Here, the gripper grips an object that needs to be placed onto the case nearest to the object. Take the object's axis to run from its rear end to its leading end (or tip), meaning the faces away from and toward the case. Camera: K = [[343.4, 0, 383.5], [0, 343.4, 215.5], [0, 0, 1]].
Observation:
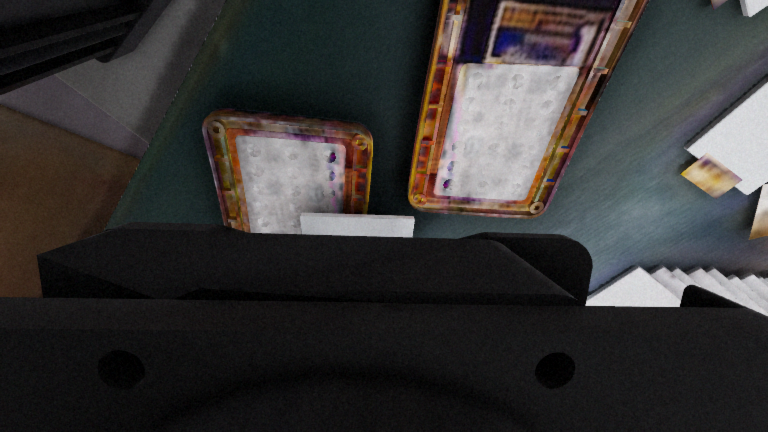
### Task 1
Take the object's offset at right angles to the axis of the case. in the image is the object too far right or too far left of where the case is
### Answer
too far right

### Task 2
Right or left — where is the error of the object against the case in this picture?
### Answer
Right

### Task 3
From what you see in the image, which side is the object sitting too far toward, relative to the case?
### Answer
The right

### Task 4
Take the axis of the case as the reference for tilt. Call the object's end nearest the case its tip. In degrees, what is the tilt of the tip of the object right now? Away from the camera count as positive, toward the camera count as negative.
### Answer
+5°

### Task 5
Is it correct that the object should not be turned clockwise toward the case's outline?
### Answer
No

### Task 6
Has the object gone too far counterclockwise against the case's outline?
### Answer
Yes

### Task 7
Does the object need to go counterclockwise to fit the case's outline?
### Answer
No
